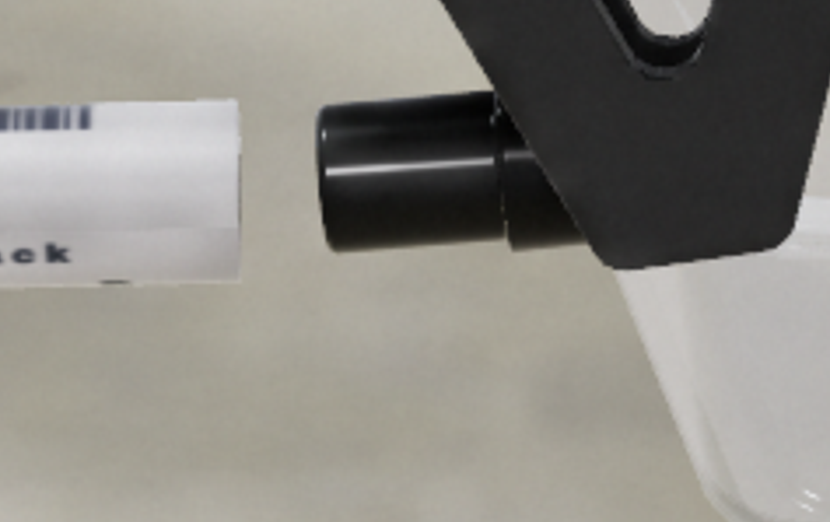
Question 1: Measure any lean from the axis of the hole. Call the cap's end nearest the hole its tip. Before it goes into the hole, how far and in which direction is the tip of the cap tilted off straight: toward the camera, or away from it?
5° away from the camera
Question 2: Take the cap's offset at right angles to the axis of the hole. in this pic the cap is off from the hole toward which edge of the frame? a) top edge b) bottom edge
a
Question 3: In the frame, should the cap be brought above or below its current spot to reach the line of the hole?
Below
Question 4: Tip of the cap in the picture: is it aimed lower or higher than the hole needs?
lower
